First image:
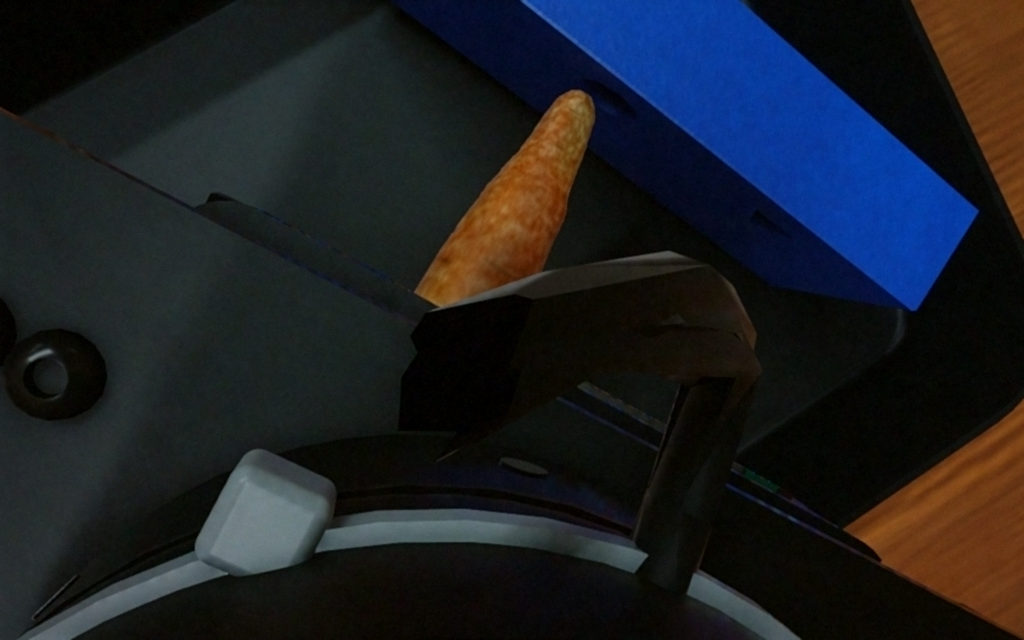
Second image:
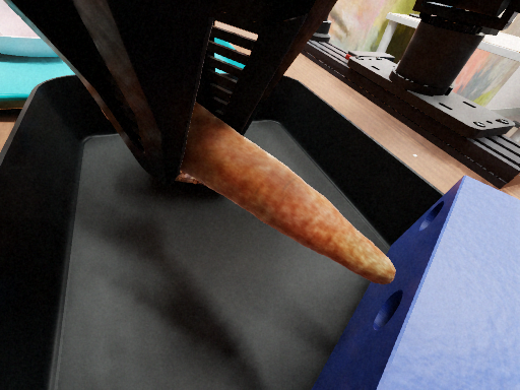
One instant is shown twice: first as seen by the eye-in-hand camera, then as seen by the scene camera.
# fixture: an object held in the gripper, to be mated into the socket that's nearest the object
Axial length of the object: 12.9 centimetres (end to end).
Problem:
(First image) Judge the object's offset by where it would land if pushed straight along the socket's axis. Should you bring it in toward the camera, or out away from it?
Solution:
Out away from it
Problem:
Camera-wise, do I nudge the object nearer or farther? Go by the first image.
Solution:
farther
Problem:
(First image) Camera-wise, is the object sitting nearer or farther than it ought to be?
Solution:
nearer
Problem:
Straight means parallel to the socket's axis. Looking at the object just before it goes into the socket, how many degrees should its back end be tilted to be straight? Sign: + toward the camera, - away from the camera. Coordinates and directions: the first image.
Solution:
-4.4°
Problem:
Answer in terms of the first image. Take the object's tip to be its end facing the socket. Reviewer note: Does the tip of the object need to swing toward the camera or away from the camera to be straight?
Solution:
The tip needs to swing 4.4° toward the camera.
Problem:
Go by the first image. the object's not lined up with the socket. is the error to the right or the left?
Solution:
to the left
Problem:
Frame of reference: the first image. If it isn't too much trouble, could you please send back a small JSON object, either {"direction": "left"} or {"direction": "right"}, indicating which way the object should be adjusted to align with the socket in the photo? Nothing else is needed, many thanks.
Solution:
{"direction": "right"}
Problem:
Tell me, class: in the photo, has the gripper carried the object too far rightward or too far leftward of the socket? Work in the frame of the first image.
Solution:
It has carried it too far leftward.
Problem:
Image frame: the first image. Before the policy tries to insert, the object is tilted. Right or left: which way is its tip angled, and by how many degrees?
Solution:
Left, 5.1 degrees
